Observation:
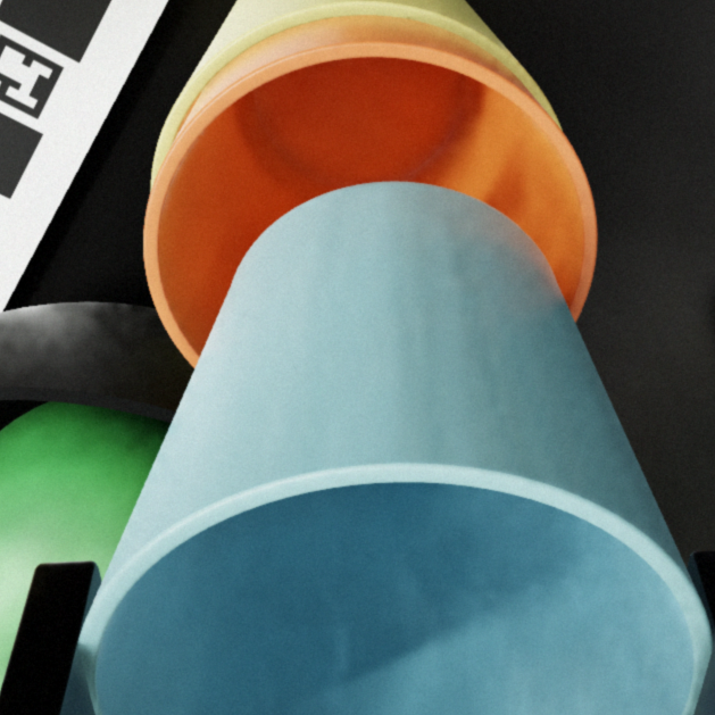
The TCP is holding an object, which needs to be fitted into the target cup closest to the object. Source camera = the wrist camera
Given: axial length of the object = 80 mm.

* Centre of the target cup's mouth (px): [376, 262]
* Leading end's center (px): [396, 323]
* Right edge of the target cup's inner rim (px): [585, 241]
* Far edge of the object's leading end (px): [410, 446]
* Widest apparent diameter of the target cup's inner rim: 423 px
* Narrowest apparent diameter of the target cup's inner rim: 368 px
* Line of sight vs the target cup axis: 30°
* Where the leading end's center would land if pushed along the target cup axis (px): [394, 309]
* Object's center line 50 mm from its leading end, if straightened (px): [419, 513]

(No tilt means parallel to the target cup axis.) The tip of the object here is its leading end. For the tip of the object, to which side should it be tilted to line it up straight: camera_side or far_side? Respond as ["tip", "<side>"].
["tip", "far_side"]

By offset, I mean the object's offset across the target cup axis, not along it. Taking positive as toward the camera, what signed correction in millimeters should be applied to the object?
+10 mm

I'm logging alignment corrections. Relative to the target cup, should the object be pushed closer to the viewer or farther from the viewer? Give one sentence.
It should be pushed closer to the viewer.
